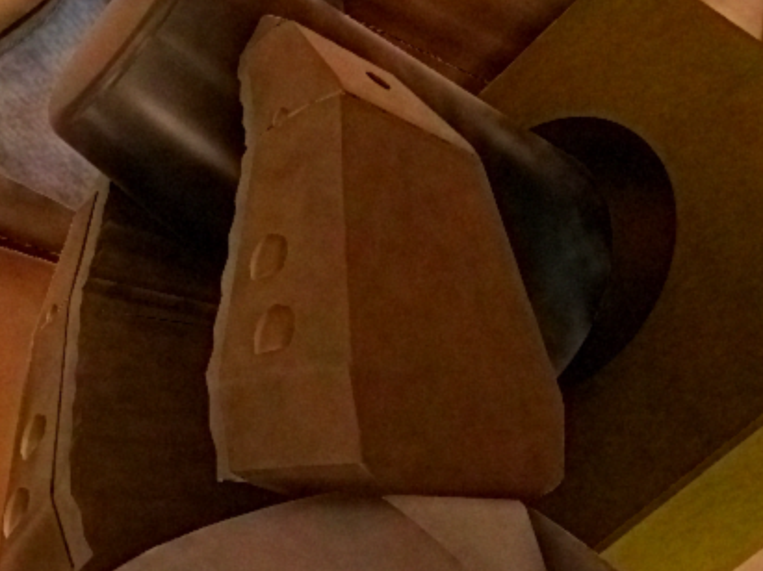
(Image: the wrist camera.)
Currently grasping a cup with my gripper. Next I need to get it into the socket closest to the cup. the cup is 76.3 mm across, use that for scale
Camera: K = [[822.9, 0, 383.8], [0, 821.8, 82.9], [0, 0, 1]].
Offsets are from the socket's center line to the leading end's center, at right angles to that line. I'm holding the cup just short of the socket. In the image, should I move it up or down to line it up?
up
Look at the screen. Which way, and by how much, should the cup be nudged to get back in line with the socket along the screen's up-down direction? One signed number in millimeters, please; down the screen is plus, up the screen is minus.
-14.3 mm
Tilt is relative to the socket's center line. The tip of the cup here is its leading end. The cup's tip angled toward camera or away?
toward
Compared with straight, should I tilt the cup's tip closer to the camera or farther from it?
Farther from the camera.
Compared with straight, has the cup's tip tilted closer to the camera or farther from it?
Closer to the camera.
